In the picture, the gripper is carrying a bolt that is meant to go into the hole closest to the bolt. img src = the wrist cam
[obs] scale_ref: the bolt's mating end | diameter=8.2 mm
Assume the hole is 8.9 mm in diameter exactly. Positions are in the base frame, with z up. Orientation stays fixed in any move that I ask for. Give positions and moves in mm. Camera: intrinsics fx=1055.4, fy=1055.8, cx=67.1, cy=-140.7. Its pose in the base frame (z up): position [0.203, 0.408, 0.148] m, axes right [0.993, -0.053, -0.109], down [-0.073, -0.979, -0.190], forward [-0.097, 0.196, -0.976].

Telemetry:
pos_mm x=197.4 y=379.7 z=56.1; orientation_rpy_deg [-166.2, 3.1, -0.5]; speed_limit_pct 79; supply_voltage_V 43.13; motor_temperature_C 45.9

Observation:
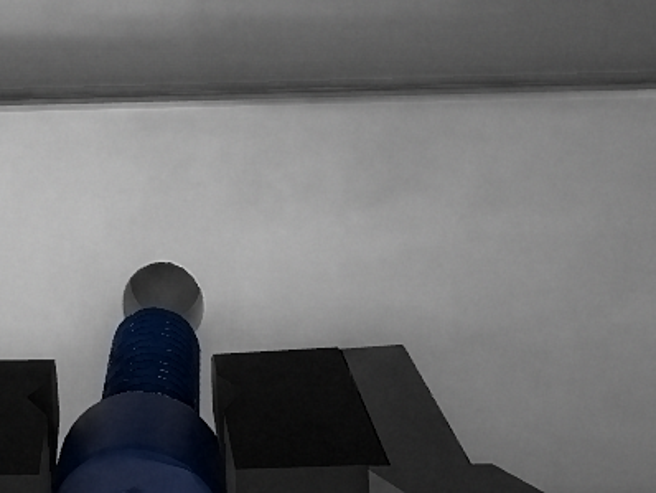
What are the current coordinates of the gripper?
x=197.4 y=379.7 z=56.1
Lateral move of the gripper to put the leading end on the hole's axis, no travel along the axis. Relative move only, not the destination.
x=0.2 y=-0.6 z=0.0
